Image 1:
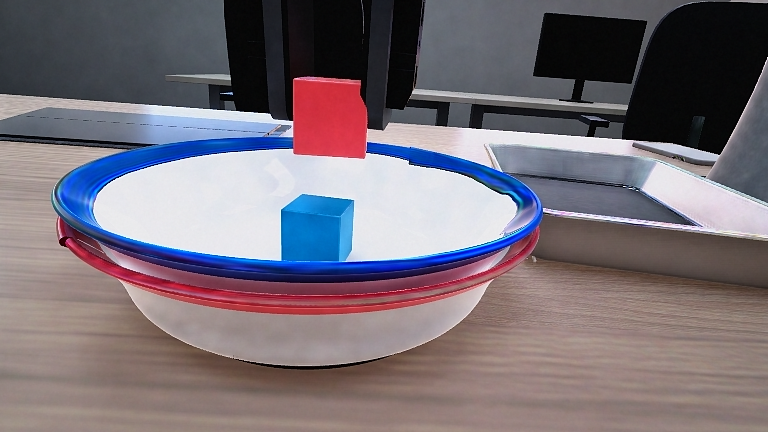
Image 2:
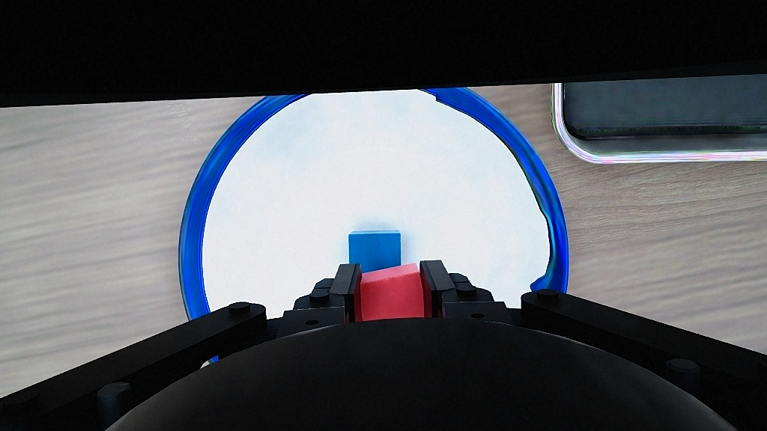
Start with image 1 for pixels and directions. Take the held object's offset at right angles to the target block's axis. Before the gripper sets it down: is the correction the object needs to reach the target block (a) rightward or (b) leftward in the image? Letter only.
b

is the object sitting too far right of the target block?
yes

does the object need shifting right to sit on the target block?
no

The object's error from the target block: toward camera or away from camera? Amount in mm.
Toward camera, 12 mm.
